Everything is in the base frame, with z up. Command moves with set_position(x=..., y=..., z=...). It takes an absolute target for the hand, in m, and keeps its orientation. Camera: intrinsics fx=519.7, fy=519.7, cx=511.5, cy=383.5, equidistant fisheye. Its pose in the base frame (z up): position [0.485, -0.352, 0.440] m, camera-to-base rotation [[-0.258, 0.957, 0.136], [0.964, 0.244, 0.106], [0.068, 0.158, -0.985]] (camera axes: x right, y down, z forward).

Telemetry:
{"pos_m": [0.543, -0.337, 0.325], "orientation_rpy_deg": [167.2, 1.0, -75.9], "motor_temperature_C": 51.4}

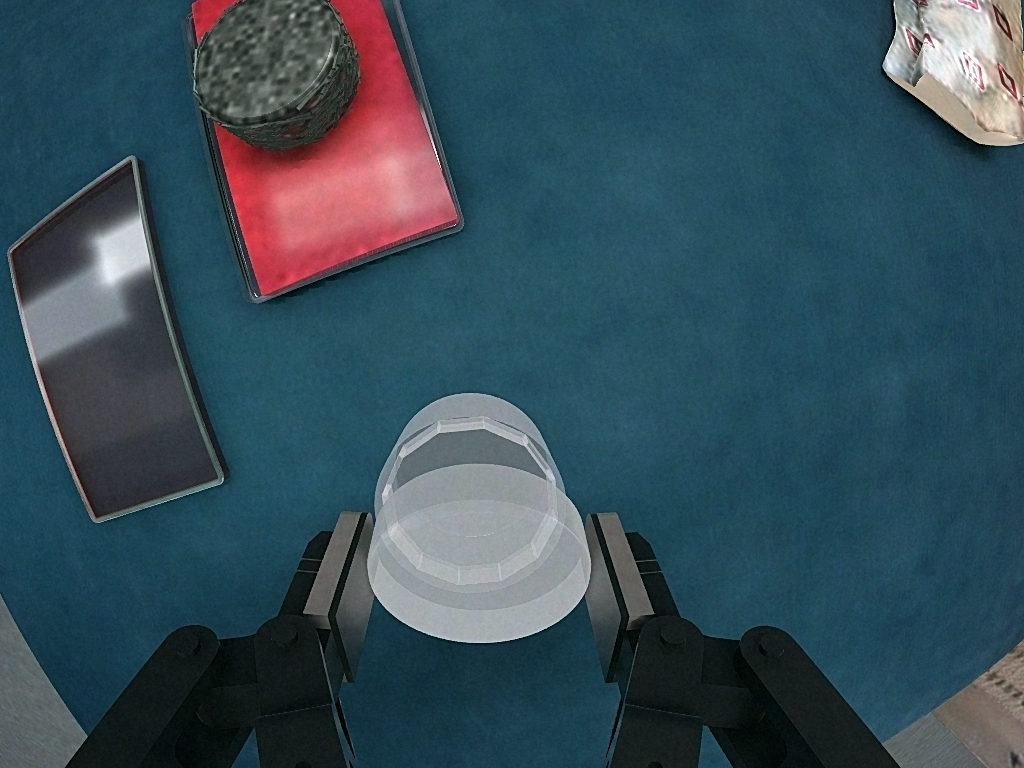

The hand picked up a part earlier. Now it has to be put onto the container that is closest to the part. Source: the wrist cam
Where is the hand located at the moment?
[0.543, -0.337, 0.325]
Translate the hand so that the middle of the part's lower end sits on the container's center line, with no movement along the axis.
set_position(x=0.537, y=-0.341, z=0.325)
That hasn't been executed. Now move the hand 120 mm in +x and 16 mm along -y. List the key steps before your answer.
Now at [0.543, -0.337, 0.325]
Move by [0.120, -0.016, 0.000]
x: 0.543 + 0.120 = 0.663
y: -0.337 - 0.016 = -0.353
z: 0.325 + 0.000 = 0.325
=> set_position(x=0.663, y=-0.353, z=0.325)
